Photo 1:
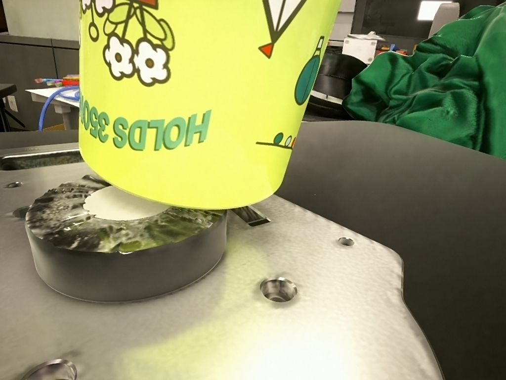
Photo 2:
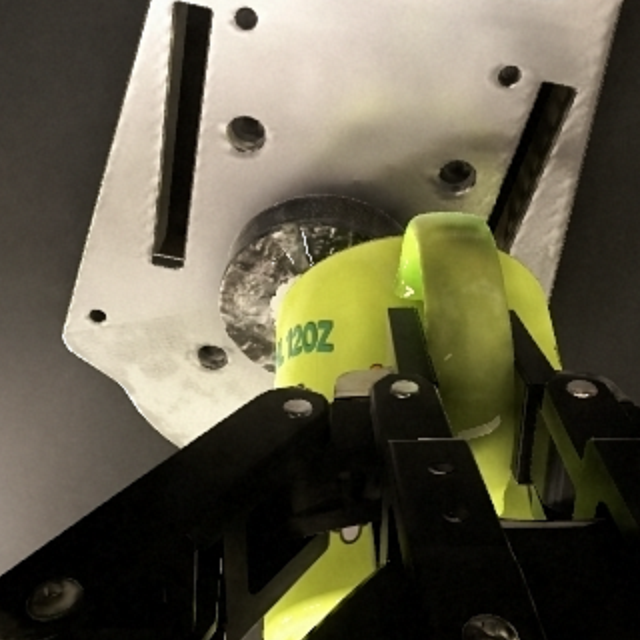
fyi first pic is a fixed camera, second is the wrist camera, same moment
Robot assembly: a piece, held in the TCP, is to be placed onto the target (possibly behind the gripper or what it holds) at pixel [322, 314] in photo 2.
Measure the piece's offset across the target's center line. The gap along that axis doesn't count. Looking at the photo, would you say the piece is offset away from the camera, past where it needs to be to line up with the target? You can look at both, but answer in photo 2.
No

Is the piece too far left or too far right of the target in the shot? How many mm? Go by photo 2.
Right, 29 mm

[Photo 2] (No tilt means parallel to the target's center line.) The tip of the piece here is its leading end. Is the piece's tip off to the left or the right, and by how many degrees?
The left, 3°

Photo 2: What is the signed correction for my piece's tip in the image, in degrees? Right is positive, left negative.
3°

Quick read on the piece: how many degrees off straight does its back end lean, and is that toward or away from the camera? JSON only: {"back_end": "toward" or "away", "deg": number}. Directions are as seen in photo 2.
{"back_end": "away", "deg": 13}
